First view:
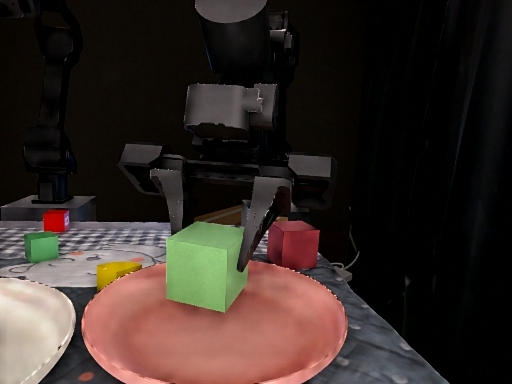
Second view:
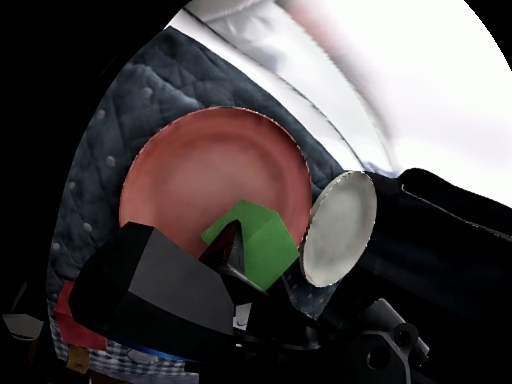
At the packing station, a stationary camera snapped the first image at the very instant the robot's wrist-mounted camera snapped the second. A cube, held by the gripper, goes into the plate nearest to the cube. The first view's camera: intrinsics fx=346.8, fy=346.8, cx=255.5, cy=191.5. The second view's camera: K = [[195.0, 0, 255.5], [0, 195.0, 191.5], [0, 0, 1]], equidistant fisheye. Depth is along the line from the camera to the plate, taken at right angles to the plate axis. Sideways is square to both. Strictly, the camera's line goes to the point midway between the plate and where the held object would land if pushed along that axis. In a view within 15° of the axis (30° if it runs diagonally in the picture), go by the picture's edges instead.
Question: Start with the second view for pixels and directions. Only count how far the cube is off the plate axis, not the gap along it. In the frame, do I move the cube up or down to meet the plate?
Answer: up
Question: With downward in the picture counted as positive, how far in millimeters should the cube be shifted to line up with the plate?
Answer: -9 mm
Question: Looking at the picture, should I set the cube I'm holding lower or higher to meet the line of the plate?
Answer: higher
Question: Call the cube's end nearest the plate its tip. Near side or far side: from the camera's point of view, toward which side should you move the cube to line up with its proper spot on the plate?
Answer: Near side
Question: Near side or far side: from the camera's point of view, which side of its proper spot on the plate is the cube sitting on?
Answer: Far side
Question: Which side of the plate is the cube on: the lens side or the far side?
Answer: the far side
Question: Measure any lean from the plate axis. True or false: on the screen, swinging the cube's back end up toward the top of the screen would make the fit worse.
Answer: True
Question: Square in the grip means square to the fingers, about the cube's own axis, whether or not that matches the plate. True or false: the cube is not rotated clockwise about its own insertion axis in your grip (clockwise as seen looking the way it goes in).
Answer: False
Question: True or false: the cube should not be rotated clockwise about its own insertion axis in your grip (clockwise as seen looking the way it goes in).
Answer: True
